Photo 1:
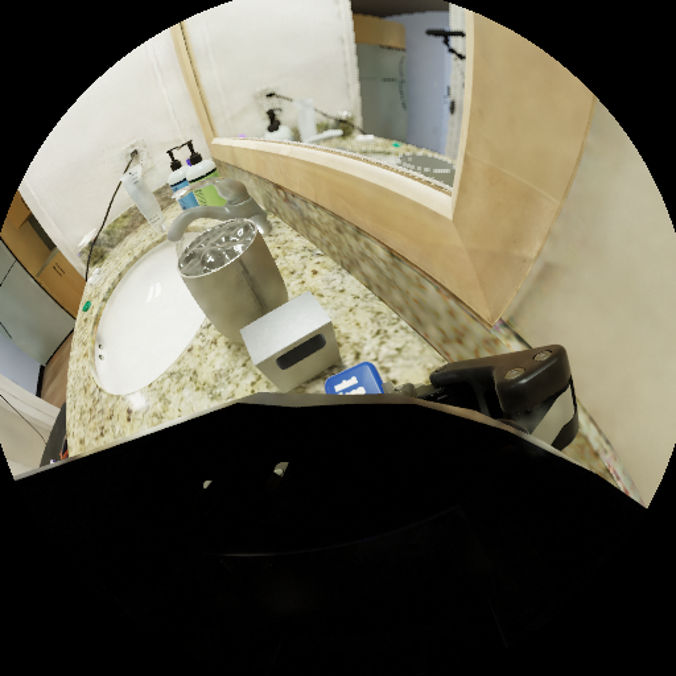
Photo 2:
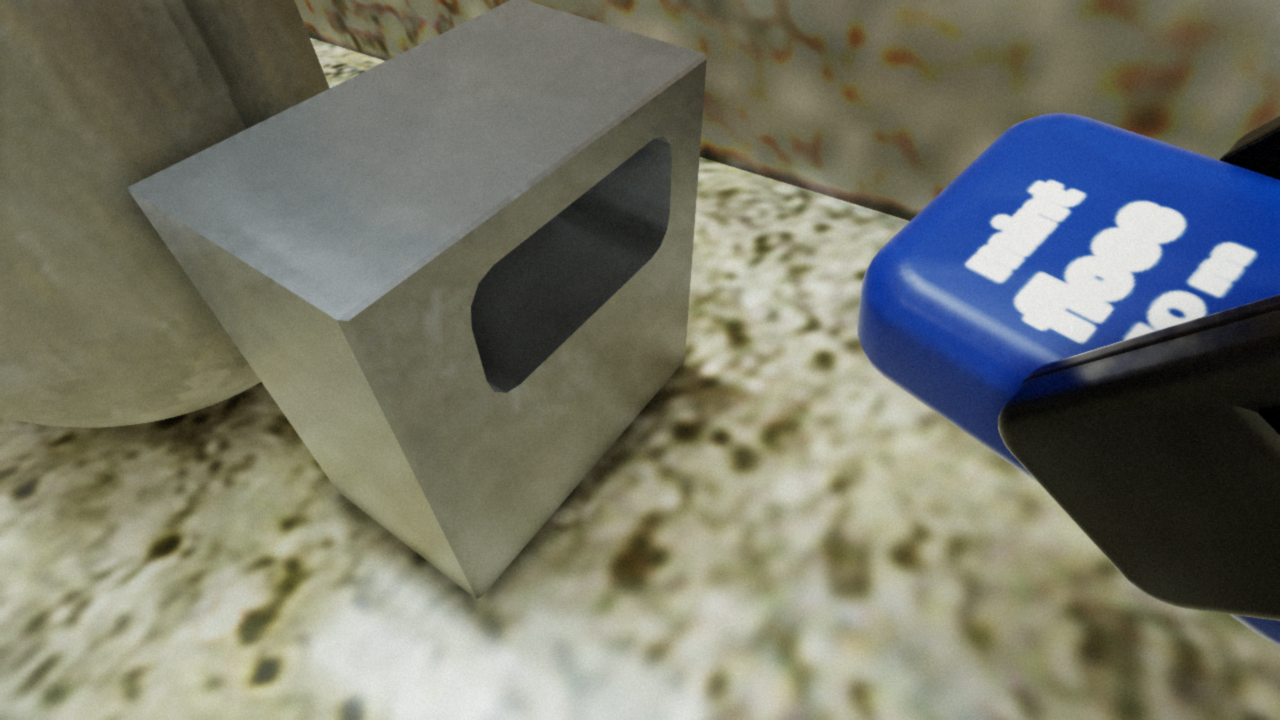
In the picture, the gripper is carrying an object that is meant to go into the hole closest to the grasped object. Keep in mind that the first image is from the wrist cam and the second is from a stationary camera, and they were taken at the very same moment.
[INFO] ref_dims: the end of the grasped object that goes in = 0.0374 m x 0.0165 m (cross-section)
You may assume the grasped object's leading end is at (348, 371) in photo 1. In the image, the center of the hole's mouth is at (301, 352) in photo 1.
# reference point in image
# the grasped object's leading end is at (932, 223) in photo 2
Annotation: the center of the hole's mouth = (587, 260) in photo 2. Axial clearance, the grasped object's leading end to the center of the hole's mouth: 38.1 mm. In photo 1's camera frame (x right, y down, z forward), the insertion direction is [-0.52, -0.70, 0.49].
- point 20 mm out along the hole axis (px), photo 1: (313, 372)
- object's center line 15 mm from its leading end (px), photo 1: (355, 391)
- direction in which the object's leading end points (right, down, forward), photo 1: [-0.29, -0.78, 0.55]
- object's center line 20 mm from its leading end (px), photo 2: (1102, 306)
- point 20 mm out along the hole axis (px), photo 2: (711, 319)
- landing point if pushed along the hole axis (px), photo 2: (667, 128)
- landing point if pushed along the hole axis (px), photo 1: (320, 332)
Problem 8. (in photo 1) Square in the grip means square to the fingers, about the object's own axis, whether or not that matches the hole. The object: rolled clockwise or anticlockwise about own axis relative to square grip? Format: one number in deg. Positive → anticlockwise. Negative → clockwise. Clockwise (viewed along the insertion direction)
2.3
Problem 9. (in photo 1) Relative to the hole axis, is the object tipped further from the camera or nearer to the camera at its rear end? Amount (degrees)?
nearer, 3.3°
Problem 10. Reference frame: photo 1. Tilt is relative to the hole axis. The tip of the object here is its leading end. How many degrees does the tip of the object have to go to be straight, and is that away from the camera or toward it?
3.3°, toward the camera
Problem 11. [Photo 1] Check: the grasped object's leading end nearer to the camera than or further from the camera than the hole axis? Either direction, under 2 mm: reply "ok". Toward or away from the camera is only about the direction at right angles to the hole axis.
nearer
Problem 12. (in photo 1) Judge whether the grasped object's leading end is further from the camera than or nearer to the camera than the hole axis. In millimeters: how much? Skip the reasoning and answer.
nearer, 9 mm
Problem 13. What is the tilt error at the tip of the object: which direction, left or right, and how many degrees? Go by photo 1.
Right, 13.6°
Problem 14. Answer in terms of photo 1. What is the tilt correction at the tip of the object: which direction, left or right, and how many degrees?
Left, 13.6°
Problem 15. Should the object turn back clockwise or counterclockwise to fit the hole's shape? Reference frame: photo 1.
clockwise
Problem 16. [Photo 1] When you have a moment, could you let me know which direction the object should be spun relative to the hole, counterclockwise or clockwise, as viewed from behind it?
Clockwise
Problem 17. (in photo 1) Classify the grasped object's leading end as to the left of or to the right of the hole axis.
right
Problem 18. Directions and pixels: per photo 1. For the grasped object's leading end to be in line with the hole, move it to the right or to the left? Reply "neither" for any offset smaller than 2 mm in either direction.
left
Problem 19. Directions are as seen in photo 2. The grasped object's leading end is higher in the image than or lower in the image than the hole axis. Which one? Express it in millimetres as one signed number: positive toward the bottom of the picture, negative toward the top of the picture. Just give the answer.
-21
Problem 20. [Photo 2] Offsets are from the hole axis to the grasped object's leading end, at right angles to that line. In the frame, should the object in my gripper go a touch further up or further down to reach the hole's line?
down
